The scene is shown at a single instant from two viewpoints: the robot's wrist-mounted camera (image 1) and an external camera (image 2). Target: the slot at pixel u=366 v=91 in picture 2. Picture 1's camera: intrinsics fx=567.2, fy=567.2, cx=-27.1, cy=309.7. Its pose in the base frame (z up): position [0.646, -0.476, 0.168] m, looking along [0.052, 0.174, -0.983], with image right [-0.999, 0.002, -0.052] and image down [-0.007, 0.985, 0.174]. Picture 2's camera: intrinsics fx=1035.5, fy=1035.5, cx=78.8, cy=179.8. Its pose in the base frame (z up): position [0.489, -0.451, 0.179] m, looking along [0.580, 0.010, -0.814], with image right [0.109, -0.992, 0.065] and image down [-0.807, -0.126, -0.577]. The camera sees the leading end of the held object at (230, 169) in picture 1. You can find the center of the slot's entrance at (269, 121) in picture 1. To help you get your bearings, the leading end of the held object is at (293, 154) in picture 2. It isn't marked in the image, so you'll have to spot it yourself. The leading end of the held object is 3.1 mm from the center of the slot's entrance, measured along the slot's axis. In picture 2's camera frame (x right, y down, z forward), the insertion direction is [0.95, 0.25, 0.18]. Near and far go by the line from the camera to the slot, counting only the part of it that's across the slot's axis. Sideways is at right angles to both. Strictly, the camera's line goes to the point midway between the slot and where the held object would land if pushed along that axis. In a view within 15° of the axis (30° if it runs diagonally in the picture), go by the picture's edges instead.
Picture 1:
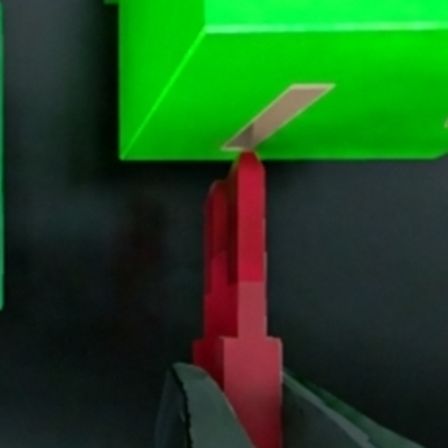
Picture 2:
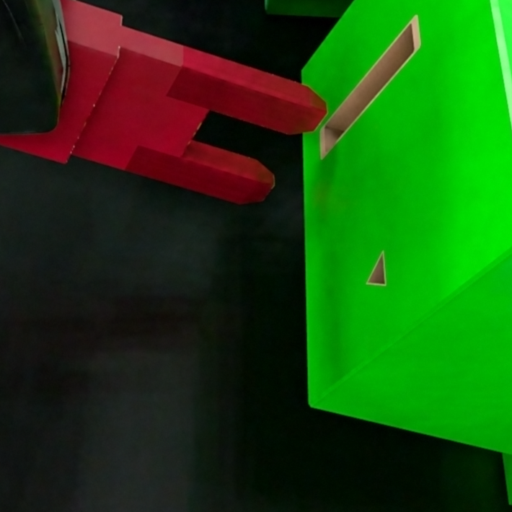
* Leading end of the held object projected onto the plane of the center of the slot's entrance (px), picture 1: (230, 155)
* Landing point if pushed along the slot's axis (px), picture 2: (310, 158)
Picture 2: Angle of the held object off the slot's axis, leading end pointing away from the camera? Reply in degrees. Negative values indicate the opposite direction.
0
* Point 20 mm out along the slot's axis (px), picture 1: (271, 231)
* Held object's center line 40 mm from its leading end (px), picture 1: (232, 358)
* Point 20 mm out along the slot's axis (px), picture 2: (247, 56)
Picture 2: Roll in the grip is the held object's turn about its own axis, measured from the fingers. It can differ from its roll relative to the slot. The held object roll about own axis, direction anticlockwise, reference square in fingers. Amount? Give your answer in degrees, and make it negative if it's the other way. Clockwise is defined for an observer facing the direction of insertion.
+6
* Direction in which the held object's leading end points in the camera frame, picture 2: [0.94, 0.27, 0.18]
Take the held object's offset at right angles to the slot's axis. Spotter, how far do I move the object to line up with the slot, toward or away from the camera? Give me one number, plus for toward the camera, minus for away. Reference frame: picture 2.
+13.2 mm
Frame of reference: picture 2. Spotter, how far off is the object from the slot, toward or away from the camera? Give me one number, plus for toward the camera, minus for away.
-13.2 mm
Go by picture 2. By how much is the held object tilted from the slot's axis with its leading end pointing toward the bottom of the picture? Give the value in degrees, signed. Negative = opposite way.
+1
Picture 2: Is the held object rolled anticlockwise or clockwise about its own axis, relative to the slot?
Anticlockwise
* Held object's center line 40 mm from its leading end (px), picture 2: (70, 85)
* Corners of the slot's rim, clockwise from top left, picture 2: (411, 21), (414, 51), (325, 154), (324, 126)
